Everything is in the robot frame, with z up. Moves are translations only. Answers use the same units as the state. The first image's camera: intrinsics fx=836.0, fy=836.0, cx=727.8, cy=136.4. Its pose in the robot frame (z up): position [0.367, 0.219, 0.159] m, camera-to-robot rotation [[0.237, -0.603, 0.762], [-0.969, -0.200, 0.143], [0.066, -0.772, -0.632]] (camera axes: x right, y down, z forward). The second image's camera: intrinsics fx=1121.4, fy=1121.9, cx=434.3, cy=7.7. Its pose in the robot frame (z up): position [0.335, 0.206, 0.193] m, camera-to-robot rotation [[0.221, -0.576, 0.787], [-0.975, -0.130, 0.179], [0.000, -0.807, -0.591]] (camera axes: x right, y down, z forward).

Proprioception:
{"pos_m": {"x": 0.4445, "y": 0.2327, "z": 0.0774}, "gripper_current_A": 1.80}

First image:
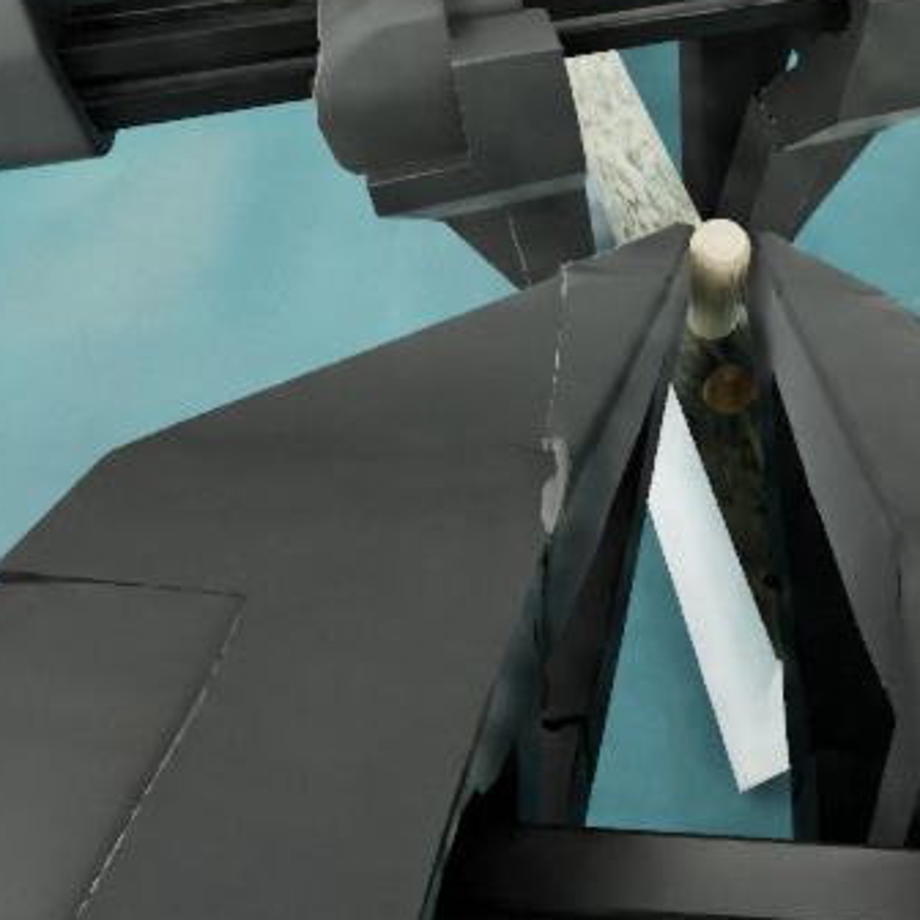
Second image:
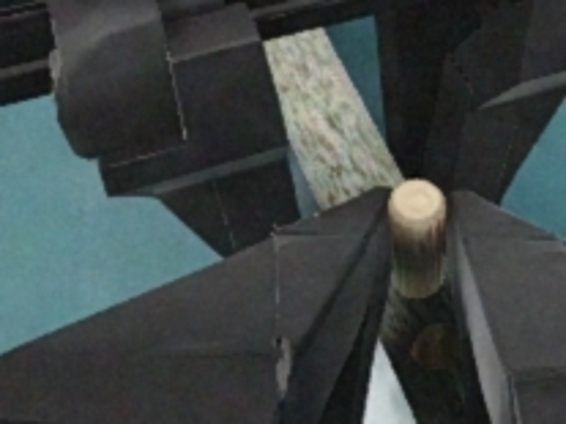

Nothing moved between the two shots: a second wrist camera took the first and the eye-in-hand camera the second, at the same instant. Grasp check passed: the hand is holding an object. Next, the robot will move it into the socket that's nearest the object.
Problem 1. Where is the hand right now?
{"x": 0.4445, "y": 0.2327, "z": 0.0774}

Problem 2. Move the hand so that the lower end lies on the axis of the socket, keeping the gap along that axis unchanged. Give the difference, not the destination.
{"x": -0.0087, "y": -0.0053, "z": 0.0000}

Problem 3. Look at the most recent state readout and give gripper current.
1.80 A
